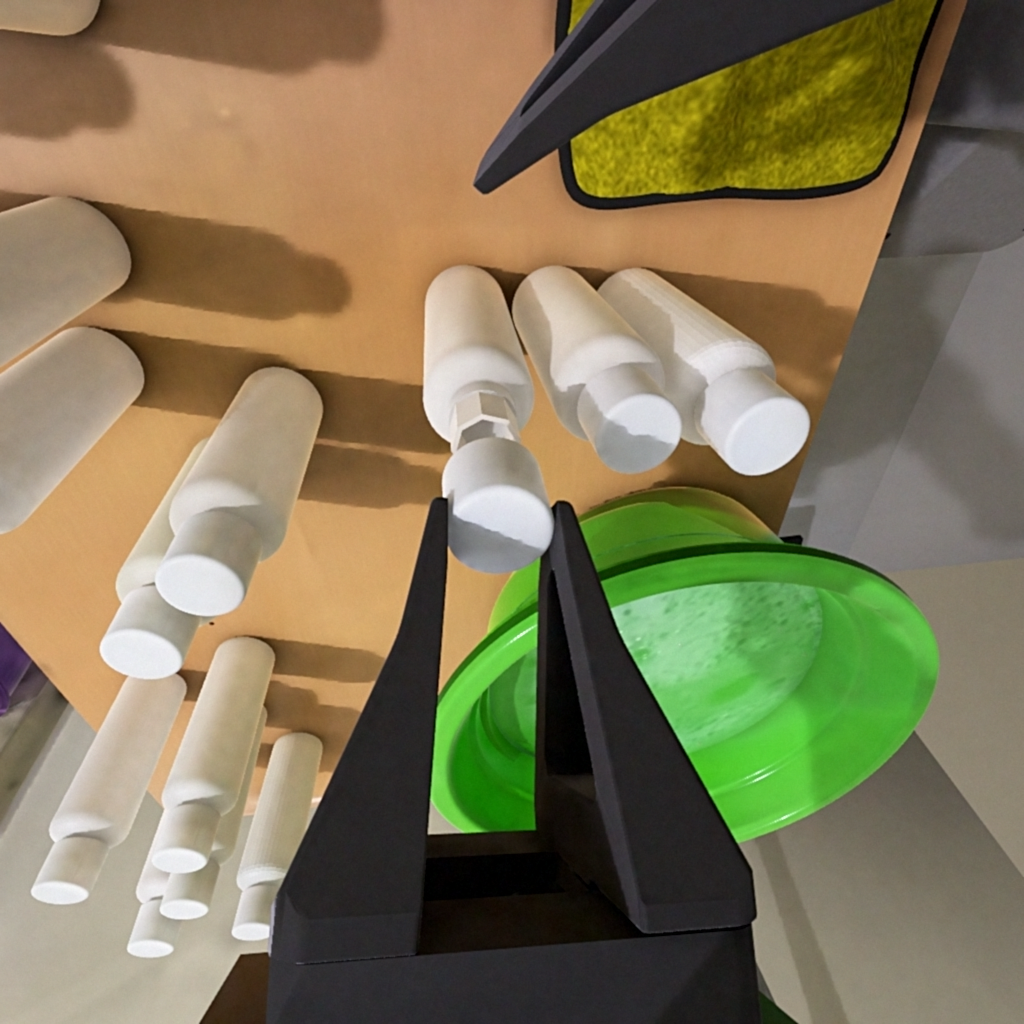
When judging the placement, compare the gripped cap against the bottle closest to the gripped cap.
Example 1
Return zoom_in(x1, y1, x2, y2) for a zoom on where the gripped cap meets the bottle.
zoom_in(390, 370, 580, 560)
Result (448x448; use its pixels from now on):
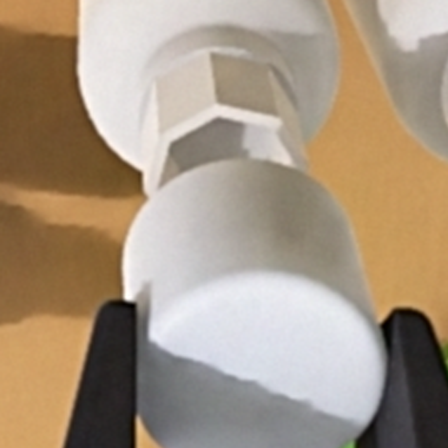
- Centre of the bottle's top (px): (228,179)
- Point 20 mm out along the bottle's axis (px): (242,273)
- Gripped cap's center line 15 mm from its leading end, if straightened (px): (253,344)
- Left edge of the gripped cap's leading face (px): (125,277)
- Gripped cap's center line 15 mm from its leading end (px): (253,340)
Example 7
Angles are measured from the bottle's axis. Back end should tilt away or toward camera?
away
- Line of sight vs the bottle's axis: 31°
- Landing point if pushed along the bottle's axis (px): (226,167)
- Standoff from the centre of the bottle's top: 0.020 m
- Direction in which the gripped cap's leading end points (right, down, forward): [-0.12, -0.58, 0.81]
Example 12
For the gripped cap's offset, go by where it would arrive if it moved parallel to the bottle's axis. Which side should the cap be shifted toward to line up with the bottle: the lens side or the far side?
the far side
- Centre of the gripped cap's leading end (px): (240,259)
